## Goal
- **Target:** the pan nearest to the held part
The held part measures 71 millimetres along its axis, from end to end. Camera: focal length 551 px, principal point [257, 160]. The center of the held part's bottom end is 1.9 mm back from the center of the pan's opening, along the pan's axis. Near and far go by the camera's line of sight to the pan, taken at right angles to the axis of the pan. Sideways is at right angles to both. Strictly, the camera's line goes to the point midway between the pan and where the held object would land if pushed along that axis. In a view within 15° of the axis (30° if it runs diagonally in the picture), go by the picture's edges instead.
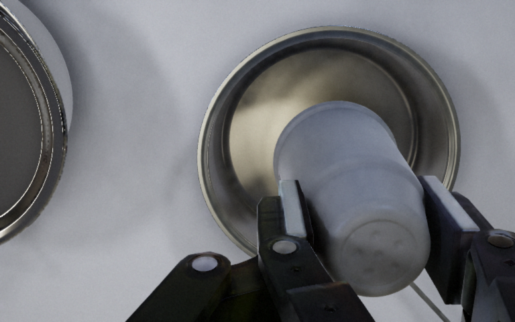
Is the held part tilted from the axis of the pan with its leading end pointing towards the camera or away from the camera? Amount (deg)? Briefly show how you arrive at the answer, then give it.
If it were straight, the held part would be seen about 21° from end-on
It's seen about 22° from end-on
Its rear end leans 22 - 21 = 1° away from the camera, so its leading end points towards the camera
So: 1° towards
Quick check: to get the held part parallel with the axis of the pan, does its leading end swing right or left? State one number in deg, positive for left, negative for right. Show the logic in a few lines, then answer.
Leading end at [334, 159]
50 mm back along its center line: [361, 218]
If it were straight, that would be at [362, 214]
The difference has a component of 2.1 px left
At about 3.51 px/mm, that's 2.1 / 3.51 = 0.6 mm
Its rear end leans asin(0.6 / 50) = 1° that way, so its leading end points right
So: +1
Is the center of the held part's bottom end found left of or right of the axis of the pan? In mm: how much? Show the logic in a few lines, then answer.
Leading end at [334, 159], pan at [329, 161]
Gap along the axis ≈ 1.9 mm
Pushed straight in, it lands at [333, 158]
Its miss has a component of 4.7 px right
Scale that way ≈ 2.67 px/mm
Offset = 4.7 / 2.67 = 1.8 mm
So: 1.8 mm right
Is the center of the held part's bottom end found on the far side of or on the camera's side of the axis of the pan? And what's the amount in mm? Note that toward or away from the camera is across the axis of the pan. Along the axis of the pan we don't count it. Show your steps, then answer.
Leading end at [334, 159], pan at [329, 161]
Gap along the axis ≈ 1.9 mm
Pushed straight in, it lands at [333, 158]
Its miss has a component of 0.7 px towards the camera
Scale that way ≈ 2.49 px/mm
Offset = 0.7 / 2.49 = 0.3 mm
So: 0.3 mm to the camera's side
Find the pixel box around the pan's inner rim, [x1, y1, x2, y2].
[205, 34, 452, 269]
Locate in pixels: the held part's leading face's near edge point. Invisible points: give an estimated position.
[307, 106]
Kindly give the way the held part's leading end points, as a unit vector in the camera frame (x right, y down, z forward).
[-0.03, -0.34, 0.94]
